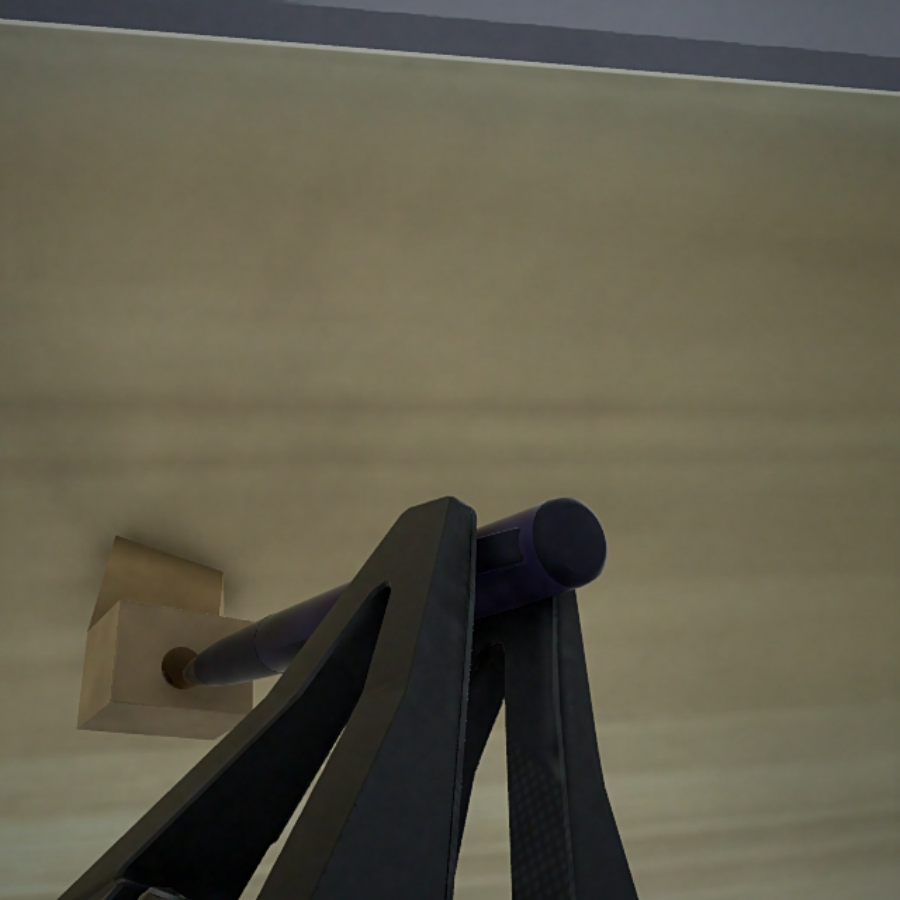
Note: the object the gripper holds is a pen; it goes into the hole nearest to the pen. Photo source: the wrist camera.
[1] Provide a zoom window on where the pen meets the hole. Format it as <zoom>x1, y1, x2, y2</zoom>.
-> <zoom>110, 570, 270, 730</zoom>
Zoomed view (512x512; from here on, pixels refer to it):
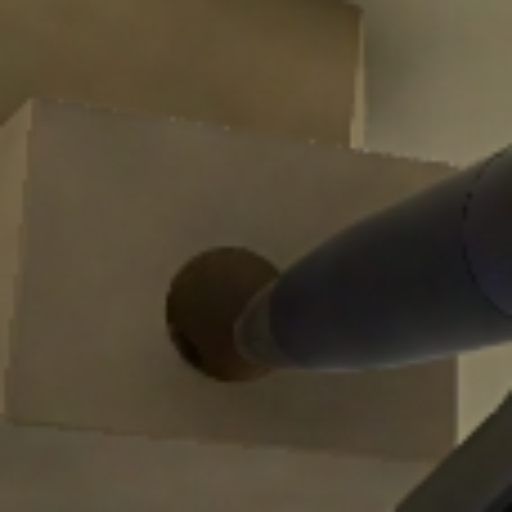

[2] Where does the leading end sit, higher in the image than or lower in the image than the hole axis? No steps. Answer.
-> Lower

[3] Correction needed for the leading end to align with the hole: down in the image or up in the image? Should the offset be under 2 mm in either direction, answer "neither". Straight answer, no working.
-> neither

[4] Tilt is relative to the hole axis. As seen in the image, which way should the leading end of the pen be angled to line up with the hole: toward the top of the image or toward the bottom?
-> bottom

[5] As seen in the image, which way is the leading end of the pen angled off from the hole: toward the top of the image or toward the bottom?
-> top

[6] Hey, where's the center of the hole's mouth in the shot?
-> (232, 314)

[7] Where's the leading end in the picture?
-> (257, 335)

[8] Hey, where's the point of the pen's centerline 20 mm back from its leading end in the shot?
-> (369, 296)

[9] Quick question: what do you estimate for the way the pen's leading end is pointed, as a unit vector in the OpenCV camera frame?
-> [-0.60, 0.32, 0.73]

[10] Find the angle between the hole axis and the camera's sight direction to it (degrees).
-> 29.2

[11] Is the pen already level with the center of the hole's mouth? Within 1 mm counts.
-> Yes

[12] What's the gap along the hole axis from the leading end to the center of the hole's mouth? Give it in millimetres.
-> 0.4 mm

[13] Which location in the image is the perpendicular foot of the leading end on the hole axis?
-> (235, 312)

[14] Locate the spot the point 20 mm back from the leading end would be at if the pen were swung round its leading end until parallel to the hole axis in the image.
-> (375, 247)

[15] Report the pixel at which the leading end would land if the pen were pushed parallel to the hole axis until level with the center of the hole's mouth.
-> (255, 337)

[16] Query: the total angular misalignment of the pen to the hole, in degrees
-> 10.1
